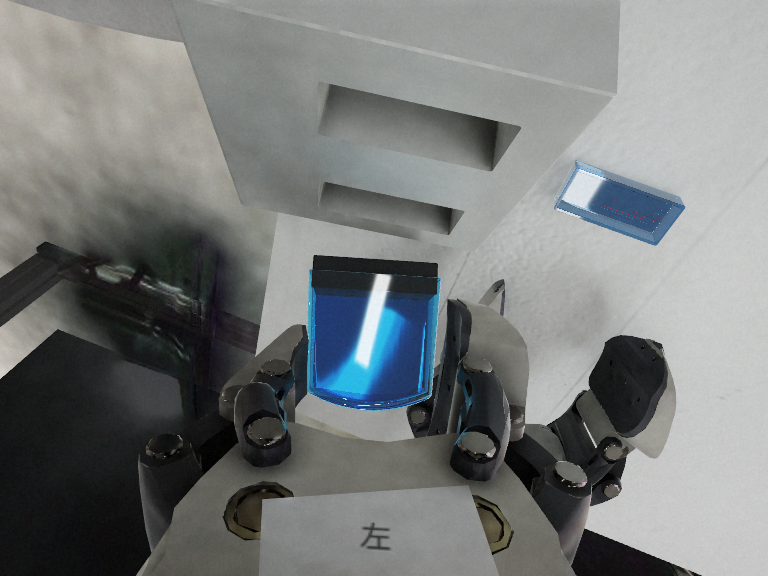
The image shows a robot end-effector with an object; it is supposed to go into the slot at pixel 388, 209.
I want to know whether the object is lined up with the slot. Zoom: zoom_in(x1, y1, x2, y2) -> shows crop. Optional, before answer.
zoom_in(190, 160, 530, 500)
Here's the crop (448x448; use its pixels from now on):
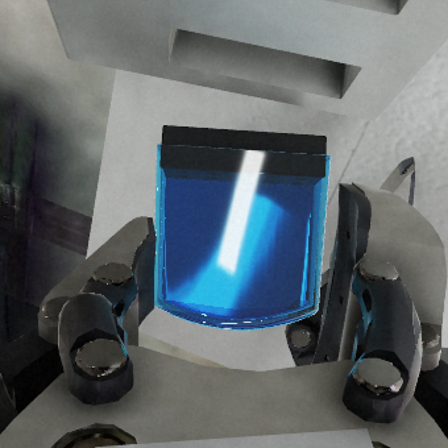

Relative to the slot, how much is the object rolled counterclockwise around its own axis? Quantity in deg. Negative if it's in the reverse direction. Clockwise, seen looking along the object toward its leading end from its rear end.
2

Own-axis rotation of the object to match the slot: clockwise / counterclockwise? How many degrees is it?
2° clockwise

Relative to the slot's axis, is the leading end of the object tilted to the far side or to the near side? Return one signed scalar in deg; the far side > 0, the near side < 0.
-5

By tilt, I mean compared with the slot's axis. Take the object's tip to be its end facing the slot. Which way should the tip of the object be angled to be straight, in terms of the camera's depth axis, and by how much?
Away from the camera, 5°

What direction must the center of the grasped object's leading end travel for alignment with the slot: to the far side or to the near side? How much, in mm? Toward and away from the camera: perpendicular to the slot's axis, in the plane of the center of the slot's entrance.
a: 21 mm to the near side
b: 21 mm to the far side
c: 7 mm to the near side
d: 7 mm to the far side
a

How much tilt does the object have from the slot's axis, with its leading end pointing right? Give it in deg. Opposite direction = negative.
-7

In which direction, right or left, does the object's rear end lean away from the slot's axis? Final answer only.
Right

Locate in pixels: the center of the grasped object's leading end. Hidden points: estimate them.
[243, 135]

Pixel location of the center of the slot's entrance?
[261, 65]

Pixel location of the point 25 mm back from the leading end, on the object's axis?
[239, 220]

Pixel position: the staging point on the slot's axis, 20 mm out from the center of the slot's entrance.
[248, 134]

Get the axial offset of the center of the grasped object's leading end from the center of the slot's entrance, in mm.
13

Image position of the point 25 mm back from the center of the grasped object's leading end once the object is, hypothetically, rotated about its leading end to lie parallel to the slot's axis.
[229, 217]

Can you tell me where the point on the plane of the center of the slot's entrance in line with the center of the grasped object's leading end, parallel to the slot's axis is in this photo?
[251, 94]

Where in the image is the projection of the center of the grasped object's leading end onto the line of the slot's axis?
[253, 110]
